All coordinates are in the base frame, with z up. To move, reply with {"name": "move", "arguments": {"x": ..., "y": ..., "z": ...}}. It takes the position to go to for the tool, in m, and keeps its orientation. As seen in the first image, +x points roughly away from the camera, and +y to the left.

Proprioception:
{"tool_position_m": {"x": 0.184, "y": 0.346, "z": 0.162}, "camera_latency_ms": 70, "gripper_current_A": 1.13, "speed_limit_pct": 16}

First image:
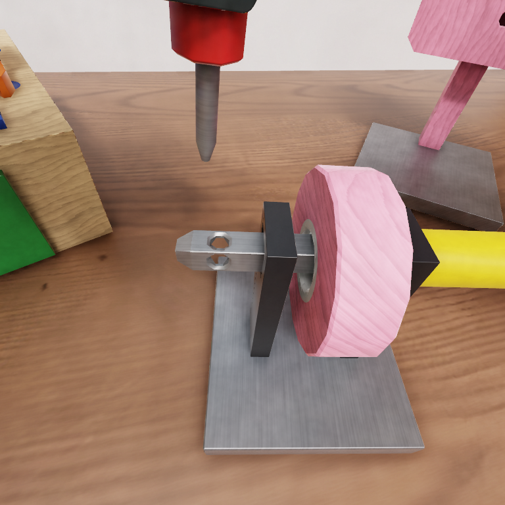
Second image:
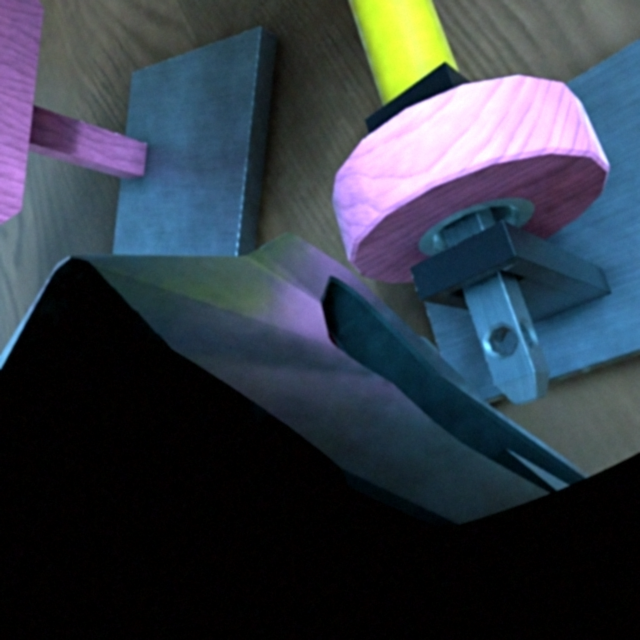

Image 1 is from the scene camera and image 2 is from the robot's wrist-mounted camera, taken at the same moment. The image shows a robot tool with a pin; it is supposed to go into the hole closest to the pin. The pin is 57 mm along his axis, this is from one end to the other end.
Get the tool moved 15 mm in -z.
{"name": "move", "arguments": {"x": 0.184, "y": 0.346, "z": 0.147}}
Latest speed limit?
16%
